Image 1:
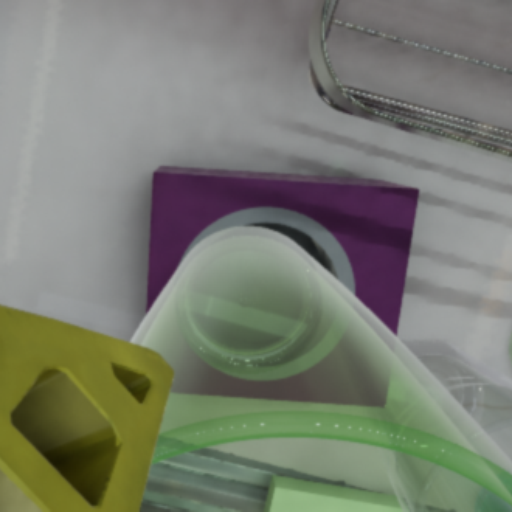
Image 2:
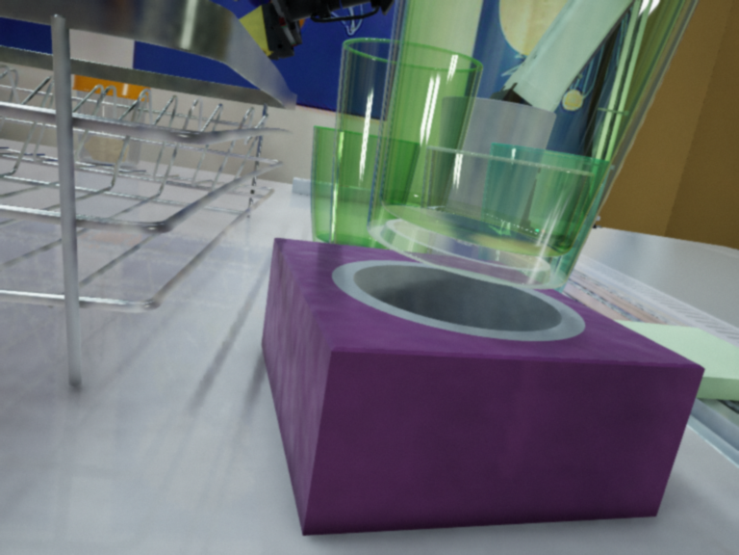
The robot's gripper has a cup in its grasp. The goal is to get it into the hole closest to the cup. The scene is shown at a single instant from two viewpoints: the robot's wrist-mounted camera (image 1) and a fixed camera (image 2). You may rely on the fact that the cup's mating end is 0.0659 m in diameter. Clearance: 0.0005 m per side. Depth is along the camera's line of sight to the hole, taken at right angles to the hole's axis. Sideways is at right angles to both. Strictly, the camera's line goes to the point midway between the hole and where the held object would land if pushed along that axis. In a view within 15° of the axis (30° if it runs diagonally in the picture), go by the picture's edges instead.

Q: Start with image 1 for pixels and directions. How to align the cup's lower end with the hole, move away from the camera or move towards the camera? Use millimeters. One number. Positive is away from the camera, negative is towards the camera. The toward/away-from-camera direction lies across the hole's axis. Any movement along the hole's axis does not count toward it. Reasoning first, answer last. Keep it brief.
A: Image 1: leading end at [246, 296], hole at [263, 296]
Image 2: leading end at [463, 254], hole at [455, 293]
Let g be the gap along the axis, d the offset away from image 1's camera, and s the offset to the right in image 1
s ≈ -6.7 mm
In image 1 it looks -2.9 mm out along the axis: 0.35 g + 0.94 d + 0.04 s = -2.9
In image 2 it looks 11.9 mm out along the axis: 0.97 g + 0.18 d + 0.15 s = 11.9
Solving: g = 14.8 mm, d = -8.3 mm
Answer: 8.3
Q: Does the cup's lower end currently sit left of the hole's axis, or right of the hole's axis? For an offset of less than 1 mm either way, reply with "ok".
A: left
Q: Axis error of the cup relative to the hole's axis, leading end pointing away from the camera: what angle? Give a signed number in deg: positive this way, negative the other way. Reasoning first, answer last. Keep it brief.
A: Leading end at [246, 296]
50 mm back along its center line: [253, 356]
If it were straight, that would be at [262, 347]
The difference has a component of 5.6 px away from the camera
At about 3.0 px/mm, that's 5.6 / 3.0 = 1.9 mm
Its back end leans asin(1.9 / 50) = 2° that way, so its leading end points towards the camera
Answer: -2
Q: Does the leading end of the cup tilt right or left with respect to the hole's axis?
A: right
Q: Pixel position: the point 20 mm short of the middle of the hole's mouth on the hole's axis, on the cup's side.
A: [270, 313]
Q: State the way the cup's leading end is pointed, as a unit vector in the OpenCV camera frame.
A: [0.08, -0.25, 0.96]
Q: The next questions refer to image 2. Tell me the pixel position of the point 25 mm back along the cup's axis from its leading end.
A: [487, 171]
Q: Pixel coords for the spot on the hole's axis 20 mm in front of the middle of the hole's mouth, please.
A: [467, 232]
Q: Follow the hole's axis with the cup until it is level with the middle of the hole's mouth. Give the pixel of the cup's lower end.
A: [453, 301]
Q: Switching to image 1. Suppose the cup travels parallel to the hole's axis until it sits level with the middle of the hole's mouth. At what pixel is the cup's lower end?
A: [242, 285]
